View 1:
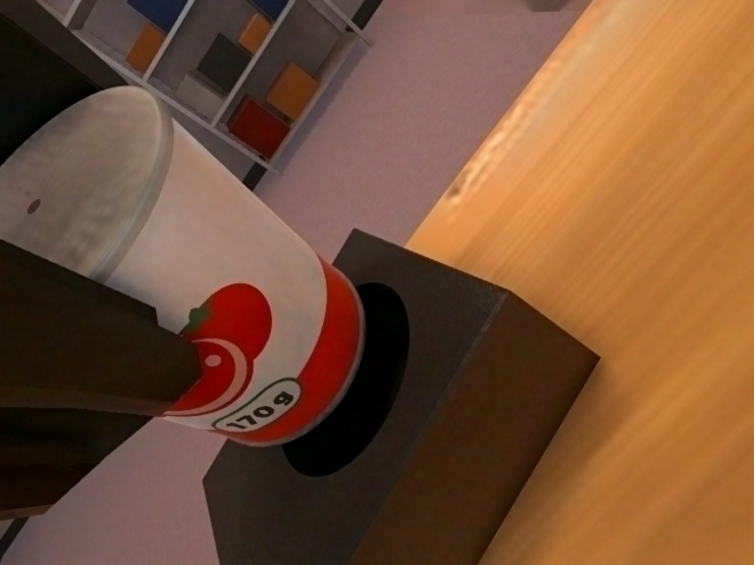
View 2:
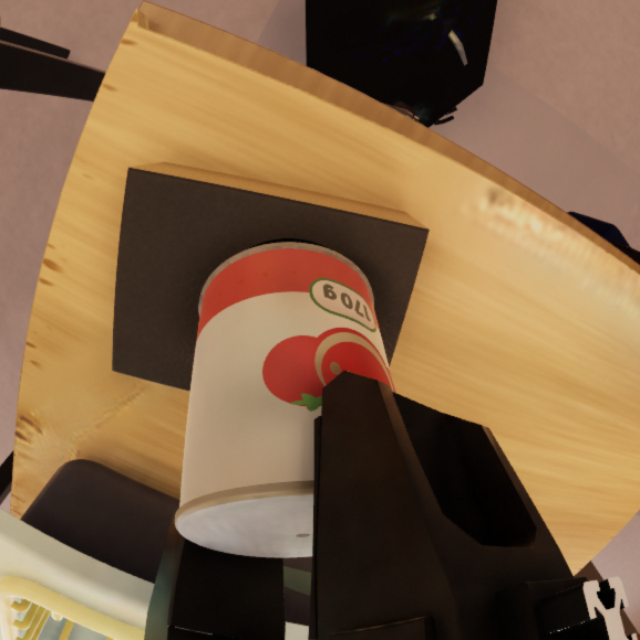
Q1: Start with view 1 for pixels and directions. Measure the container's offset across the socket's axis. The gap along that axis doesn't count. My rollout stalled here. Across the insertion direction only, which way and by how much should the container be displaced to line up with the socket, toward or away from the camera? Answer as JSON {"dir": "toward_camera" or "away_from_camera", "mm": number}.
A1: {"dir": "toward_camera", "mm": 7.2}
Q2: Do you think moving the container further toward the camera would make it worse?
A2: No
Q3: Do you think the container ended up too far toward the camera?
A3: No
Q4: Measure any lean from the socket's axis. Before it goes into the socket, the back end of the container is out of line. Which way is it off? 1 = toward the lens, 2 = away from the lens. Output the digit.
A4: 1
